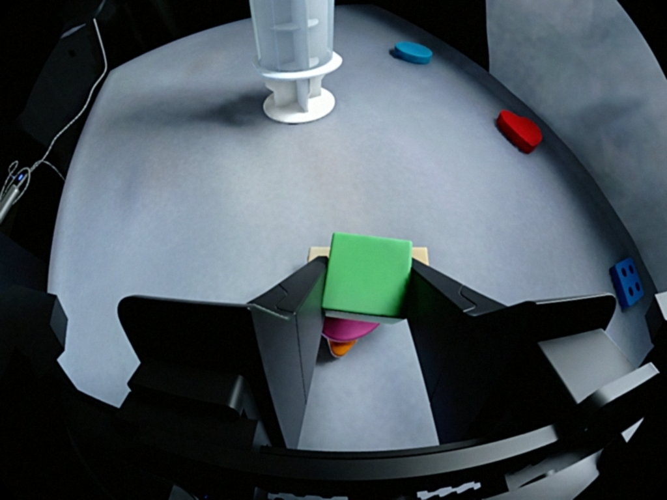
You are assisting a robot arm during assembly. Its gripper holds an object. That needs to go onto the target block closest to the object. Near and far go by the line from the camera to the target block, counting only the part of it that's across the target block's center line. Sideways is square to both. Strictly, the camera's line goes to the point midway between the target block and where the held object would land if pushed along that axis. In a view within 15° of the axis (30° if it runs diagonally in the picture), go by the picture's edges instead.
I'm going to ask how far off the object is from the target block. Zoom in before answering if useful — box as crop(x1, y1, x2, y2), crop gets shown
crop(230, 200, 460, 430)
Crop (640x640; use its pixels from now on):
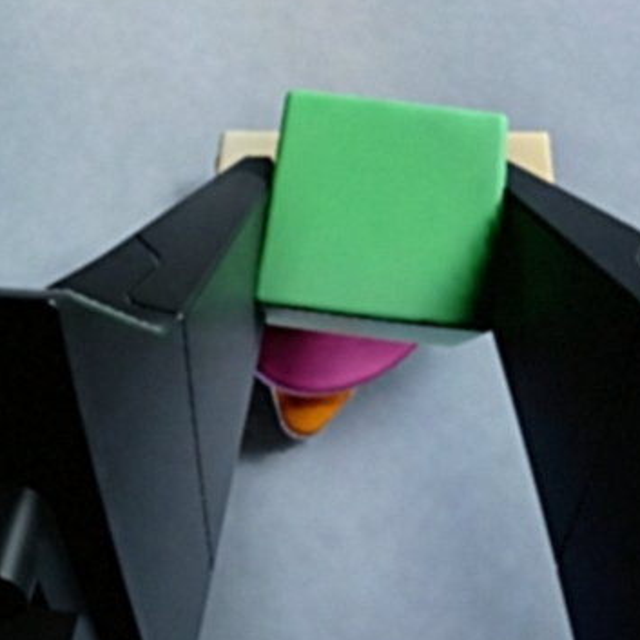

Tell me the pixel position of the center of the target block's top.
x=388, y=190

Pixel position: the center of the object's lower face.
x=371, y=247

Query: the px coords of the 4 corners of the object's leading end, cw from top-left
x=291, y=148, x=473, y=172, x=456, y=348, x=264, y=323

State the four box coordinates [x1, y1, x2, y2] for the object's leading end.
[264, 148, 473, 348]

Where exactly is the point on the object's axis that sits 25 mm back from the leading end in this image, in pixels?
x=385, y=207

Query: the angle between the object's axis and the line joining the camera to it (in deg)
12°

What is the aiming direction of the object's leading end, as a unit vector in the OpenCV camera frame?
[0.04, 0.33, 0.94]

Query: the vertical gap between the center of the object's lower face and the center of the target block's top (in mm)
3.7 mm

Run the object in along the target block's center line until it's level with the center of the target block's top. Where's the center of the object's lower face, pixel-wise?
x=369, y=254

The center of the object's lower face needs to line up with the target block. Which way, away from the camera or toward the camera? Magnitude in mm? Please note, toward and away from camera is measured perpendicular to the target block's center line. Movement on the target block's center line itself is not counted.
away, 11.7 mm

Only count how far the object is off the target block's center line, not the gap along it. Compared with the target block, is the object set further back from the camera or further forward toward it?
Further forward

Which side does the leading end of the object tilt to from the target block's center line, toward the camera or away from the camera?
away

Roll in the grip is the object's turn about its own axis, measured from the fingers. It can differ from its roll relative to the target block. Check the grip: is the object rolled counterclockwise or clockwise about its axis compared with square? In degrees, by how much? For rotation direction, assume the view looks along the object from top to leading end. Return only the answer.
clockwise, 7°

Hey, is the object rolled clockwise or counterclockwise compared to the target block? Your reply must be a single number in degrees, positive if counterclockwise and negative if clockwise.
-9

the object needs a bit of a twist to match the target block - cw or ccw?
ccw
